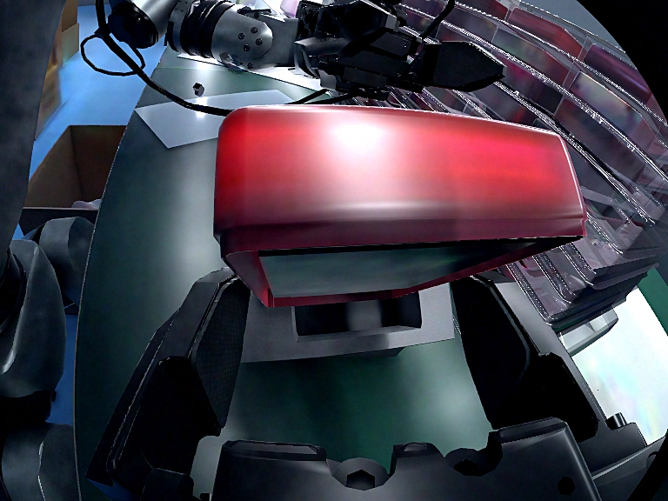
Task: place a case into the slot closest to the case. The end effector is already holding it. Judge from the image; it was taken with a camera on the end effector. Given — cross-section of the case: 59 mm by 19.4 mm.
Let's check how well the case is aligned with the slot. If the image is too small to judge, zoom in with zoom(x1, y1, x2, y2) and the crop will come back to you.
zoom(170, 90, 470, 390)
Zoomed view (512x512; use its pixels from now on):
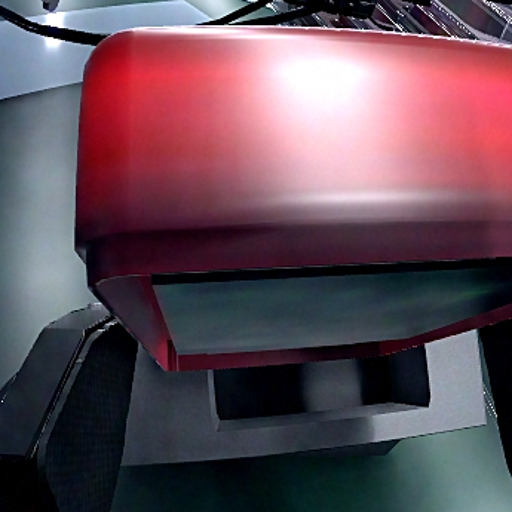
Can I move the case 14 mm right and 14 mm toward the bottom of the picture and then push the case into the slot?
Not yet. Tilt the case's back end 4° left and 3° toward the bottom of the picture, pivoting on its leading end. Then make that move, and guide it straight in.
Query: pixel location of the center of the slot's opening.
[321, 382]
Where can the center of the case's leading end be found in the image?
[272, 329]
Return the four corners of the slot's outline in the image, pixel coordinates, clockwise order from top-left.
[205, 353], [423, 332], [431, 407], [212, 432]
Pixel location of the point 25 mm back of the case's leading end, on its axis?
[287, 314]
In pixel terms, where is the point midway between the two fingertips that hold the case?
[311, 307]
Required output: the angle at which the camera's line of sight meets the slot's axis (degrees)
9
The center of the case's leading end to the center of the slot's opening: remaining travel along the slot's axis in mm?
Hard to tell when looking along the axis: probably 0 to 15 mm. A look from the side would help.
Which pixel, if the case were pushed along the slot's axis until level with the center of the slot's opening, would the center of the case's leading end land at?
[271, 330]
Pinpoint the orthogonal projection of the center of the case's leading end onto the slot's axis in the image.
[323, 382]
